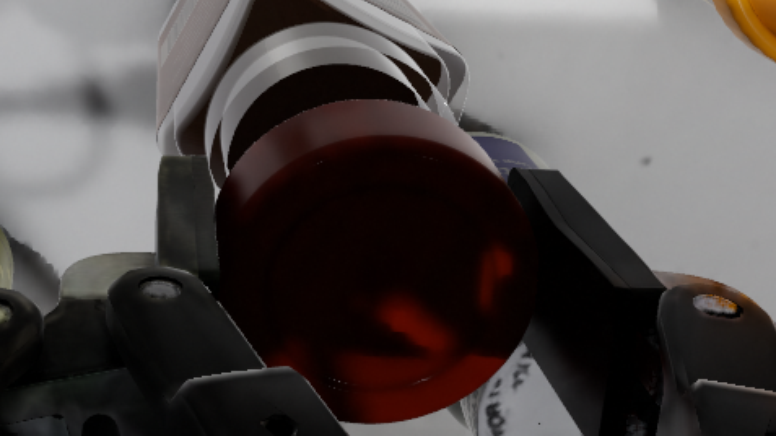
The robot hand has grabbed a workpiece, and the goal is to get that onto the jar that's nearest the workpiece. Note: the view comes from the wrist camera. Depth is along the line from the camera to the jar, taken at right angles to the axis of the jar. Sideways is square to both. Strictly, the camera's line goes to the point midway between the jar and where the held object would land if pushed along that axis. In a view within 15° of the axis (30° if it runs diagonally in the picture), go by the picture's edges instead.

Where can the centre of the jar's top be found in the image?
(336, 170)

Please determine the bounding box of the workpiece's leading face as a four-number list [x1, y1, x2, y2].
[209, 98, 511, 369]

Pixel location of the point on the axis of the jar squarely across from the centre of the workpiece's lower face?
(341, 182)

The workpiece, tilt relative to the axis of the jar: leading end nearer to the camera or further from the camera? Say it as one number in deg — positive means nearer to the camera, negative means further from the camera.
+5

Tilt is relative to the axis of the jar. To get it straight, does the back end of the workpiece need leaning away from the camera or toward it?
Toward the camera

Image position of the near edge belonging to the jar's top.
(289, 55)

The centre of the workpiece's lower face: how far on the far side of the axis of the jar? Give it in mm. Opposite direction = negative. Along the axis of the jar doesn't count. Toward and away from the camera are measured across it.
+9.1

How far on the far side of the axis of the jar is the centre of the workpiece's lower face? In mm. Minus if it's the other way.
+9.1

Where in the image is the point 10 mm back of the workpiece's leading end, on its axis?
(373, 274)

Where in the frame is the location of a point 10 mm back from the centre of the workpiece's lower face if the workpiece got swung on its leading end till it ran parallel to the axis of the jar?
(371, 269)

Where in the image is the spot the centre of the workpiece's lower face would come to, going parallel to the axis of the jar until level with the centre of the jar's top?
(354, 225)

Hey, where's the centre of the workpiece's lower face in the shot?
(359, 238)

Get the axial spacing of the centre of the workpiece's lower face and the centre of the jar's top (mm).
4.7 mm
